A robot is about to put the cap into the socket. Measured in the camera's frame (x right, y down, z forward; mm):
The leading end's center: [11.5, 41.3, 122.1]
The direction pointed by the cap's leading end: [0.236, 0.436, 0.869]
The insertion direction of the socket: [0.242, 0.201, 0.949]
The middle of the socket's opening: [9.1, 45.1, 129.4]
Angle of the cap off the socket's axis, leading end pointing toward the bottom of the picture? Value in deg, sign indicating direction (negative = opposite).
+14
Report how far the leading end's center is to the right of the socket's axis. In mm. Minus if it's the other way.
+4.3
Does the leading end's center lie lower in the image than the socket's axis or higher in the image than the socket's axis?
Higher
